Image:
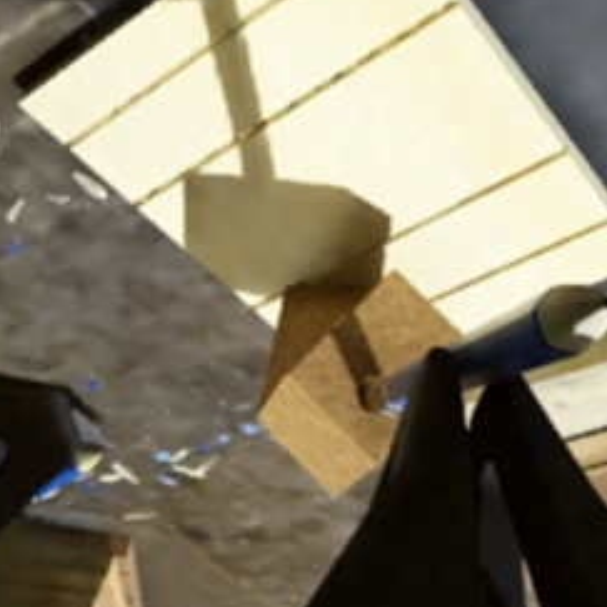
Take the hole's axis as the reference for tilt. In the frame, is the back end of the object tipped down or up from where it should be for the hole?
down
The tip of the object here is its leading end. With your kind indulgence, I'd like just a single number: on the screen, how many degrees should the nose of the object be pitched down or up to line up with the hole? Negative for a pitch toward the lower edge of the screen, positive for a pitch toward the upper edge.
-11.6°
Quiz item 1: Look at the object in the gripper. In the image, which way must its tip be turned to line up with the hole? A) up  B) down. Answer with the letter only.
B
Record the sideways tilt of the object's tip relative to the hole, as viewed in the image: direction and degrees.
Right, 6.2°
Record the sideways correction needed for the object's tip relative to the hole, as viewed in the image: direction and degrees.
Left, 6.2°
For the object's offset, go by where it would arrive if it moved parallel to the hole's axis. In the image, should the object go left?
Yes
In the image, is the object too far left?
No
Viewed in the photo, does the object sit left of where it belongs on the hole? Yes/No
No
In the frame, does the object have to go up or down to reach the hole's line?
It has to go up in the frame.
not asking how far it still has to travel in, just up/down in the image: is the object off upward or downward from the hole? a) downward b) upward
a
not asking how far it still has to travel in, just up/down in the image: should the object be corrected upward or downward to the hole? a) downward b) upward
b
